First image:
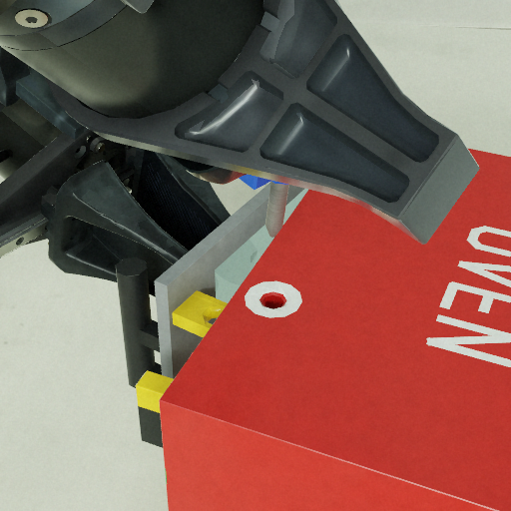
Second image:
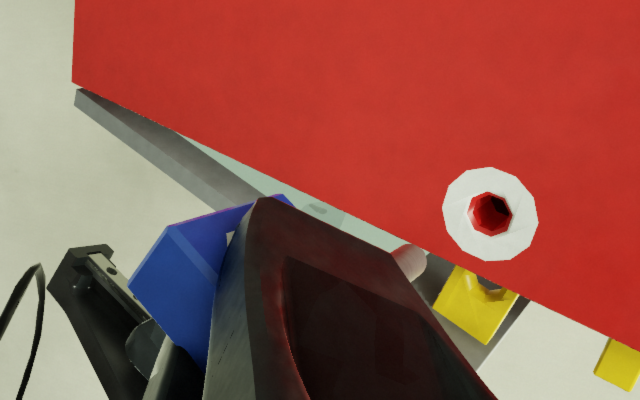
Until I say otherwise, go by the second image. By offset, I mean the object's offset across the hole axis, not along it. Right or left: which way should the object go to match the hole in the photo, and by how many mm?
Right, 4.2 mm
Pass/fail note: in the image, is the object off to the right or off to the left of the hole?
Off to the left
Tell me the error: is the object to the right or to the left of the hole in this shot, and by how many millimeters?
To the left, 4.2 millimeters
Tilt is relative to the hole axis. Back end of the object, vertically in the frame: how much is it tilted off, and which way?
6.3°, up
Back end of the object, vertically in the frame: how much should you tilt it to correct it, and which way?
6.3°, down
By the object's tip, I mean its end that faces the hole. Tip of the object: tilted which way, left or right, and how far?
5.7° to the left
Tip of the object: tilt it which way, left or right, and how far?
5.7° to the right
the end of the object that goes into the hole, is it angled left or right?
left
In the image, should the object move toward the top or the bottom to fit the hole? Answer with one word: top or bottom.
top
